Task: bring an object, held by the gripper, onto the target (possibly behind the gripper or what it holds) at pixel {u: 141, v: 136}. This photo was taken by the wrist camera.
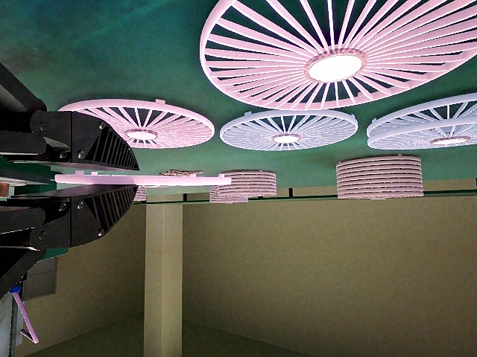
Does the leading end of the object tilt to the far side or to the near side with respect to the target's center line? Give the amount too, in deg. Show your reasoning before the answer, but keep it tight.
If it were straight, the object would be seen about 83° from end-on
It's seen about 90° from end-on
Its back end leans 90 - 83 = 7° to the far side, so its leading end points to the near side
=> near side, 7 degrees
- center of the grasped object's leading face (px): (151, 172)
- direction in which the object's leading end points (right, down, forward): [0.02, -1.00, -0.01]
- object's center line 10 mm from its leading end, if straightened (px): (151, 184)
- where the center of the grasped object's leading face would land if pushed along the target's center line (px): (152, 129)
